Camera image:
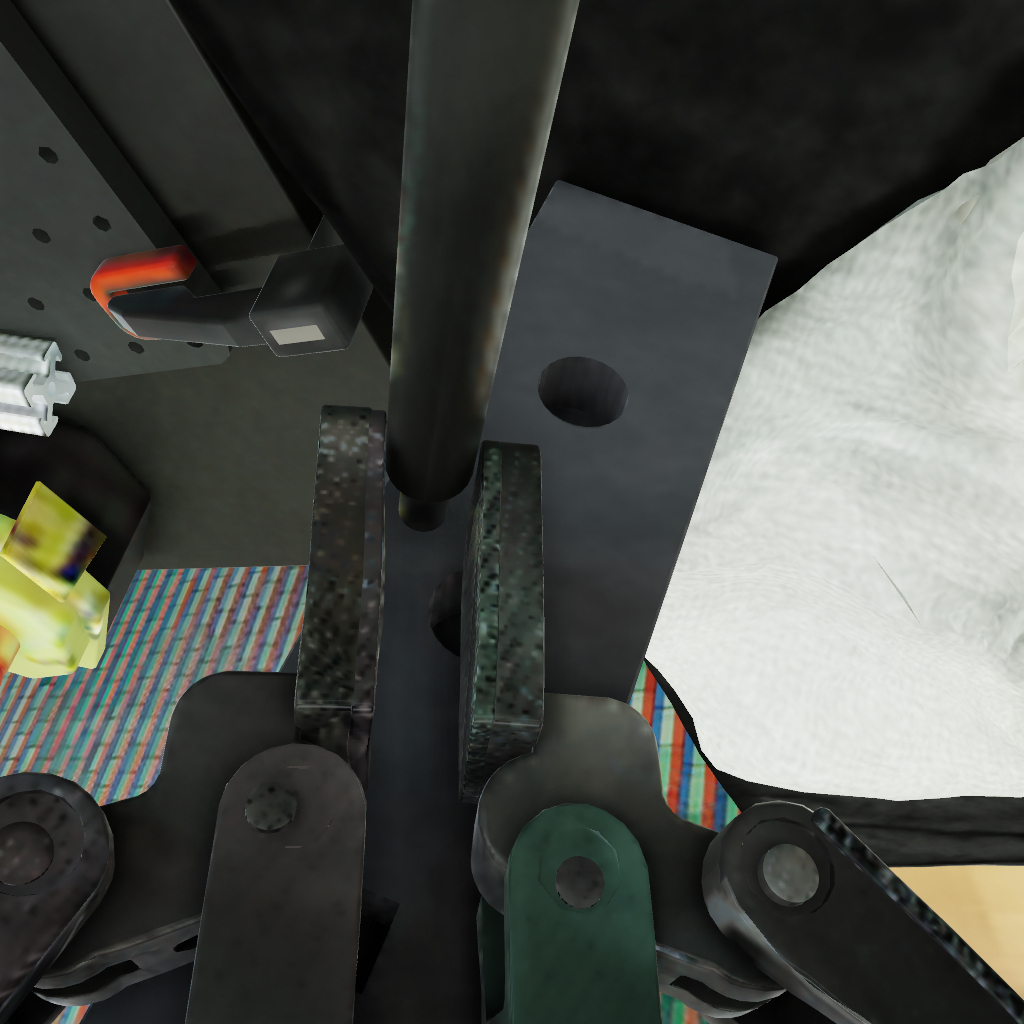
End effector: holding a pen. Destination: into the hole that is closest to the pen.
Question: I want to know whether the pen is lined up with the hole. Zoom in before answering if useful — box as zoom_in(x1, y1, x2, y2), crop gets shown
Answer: zoom_in(170, 240, 690, 760)
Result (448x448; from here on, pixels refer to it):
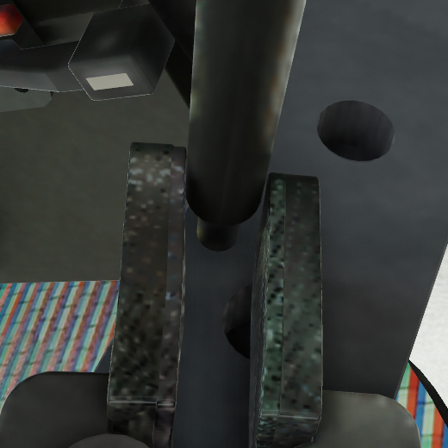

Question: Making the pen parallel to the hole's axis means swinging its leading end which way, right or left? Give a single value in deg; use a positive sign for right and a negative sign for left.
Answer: 1

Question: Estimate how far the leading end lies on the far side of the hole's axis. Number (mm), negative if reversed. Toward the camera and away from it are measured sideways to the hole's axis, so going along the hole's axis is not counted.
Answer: 5.4

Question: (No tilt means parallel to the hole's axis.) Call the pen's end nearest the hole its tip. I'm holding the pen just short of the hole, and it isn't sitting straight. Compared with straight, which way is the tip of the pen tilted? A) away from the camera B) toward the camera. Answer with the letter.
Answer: A

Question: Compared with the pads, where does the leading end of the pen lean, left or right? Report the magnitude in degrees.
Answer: 0°
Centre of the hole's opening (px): (269, 321)
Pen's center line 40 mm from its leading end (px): (241, 71)
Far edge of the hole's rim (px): (274, 282)
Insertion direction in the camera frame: [-0.13, 0.55, 0.82]
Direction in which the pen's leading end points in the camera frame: [-0.14, 0.42, 0.90]
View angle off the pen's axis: 25°
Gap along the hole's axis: 14.1 mm
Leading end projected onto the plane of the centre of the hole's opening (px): (212, 282)
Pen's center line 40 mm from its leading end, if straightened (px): (239, 27)
